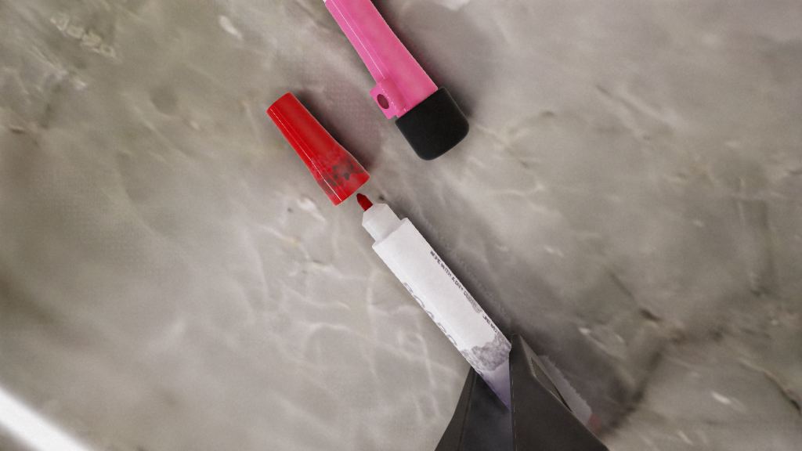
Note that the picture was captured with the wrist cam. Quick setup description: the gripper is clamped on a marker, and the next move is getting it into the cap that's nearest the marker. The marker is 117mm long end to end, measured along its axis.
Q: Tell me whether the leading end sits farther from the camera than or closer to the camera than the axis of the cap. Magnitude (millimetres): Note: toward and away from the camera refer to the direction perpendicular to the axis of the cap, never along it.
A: Can't tell exactly from this view: somewhere between 6.0 mm closer and 13.0 mm farther. I'd look again from closer, or from another side.
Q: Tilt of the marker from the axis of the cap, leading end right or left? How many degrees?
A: 0°
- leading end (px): (357, 193)
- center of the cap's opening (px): (353, 191)
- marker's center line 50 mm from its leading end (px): (461, 318)
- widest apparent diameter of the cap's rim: 42 px
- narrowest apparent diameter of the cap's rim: 3 px
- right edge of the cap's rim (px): (369, 177)
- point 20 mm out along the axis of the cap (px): (395, 242)
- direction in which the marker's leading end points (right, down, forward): [-0.63, -0.76, -0.13]
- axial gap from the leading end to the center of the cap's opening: 1.3 mm
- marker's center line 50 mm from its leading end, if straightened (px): (460, 317)
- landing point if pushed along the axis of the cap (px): (354, 190)
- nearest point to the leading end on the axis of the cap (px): (355, 194)
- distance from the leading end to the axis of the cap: 0.7 mm
